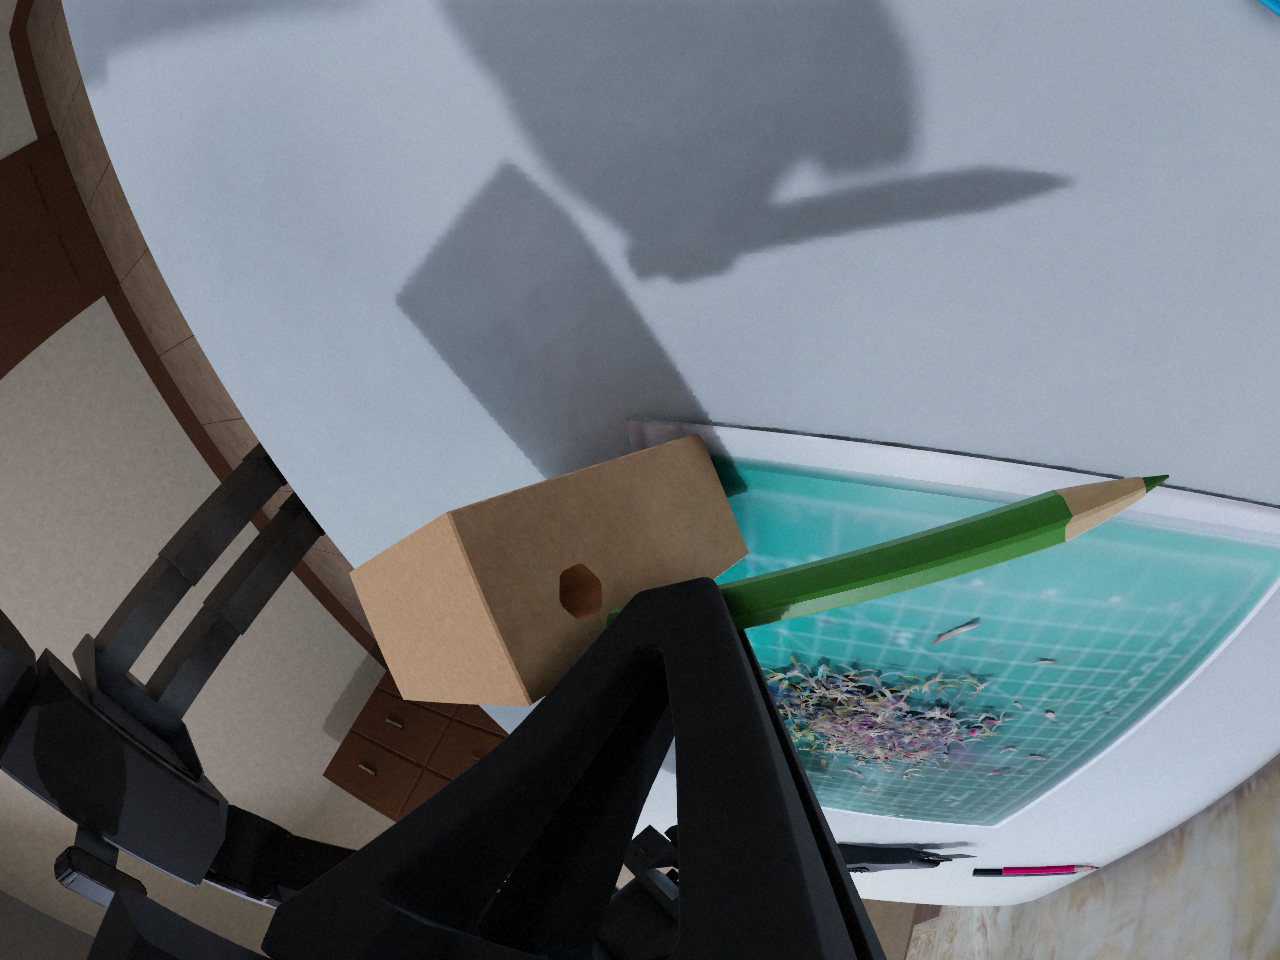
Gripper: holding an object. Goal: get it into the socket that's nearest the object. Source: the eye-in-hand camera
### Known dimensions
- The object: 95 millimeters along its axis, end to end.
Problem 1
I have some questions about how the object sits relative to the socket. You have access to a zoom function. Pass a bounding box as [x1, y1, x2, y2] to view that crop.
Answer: [530, 480, 800, 750]
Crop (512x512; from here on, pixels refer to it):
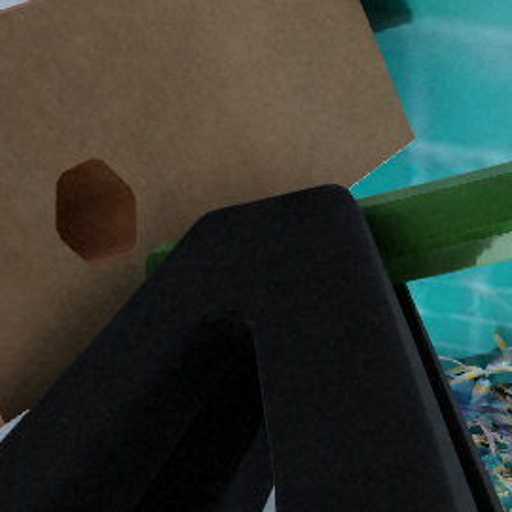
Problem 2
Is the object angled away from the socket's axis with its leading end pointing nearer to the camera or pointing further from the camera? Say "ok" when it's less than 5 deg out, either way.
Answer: Nearer
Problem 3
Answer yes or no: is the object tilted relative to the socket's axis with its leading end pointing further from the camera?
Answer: No
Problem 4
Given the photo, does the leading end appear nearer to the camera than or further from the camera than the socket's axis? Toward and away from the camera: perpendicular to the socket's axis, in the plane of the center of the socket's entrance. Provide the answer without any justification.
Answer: Further
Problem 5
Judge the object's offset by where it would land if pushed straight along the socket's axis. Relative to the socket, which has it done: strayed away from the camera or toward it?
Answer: away
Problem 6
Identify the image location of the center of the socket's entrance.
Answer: [97, 212]
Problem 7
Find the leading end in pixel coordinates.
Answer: [164, 283]
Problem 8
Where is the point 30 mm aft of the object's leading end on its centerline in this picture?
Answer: [470, 220]
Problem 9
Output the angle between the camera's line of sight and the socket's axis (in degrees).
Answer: 40 deg
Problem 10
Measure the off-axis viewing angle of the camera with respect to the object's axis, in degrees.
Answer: 58 deg
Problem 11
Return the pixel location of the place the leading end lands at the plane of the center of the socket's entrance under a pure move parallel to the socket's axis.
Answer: [126, 290]
